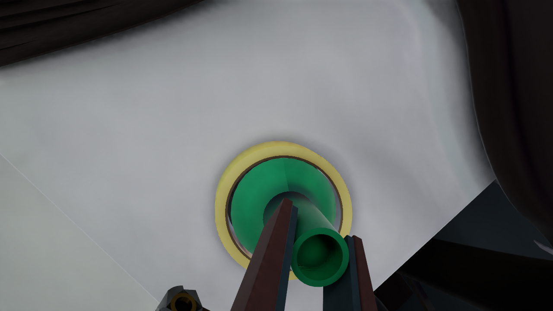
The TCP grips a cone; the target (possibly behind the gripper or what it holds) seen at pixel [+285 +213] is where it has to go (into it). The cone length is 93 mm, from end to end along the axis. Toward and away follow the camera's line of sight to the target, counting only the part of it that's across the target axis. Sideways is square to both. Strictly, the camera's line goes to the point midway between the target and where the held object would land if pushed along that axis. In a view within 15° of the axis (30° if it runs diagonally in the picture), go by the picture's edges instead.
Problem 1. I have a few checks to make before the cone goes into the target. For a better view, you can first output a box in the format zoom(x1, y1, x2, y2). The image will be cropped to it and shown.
zoom(190, 80, 420, 310)
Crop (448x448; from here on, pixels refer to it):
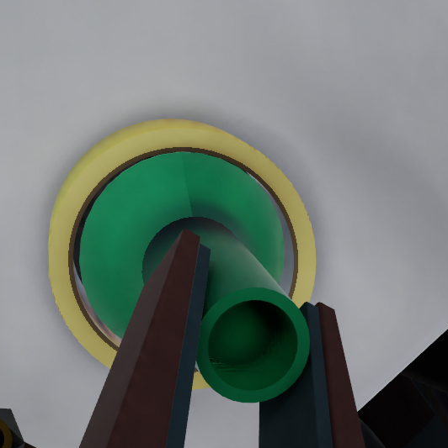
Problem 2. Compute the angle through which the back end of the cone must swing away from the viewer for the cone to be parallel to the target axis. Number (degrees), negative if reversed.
+2
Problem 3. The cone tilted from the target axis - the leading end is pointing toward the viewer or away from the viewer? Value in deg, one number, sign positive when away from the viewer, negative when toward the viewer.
+2
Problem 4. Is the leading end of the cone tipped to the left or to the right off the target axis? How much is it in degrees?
left, 2°
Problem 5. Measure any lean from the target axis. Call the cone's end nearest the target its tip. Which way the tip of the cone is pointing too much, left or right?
It points too much to the left.
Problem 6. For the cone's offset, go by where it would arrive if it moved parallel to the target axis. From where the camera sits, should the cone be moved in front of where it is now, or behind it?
behind
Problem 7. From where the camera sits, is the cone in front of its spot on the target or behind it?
in front
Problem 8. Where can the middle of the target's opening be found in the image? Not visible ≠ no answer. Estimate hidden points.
(186, 260)
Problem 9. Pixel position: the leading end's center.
(182, 253)
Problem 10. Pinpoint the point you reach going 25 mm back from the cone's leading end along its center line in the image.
(194, 271)
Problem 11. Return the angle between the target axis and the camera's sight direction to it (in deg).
17°
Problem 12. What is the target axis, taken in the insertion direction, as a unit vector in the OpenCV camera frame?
[-0.11, -0.09, 0.99]
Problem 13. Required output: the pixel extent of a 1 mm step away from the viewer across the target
2.8
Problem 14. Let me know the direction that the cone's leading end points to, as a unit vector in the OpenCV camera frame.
[-0.12, -0.04, 0.99]
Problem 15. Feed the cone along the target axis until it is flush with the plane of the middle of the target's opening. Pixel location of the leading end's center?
(180, 249)
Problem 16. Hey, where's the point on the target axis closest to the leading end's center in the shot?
(189, 265)
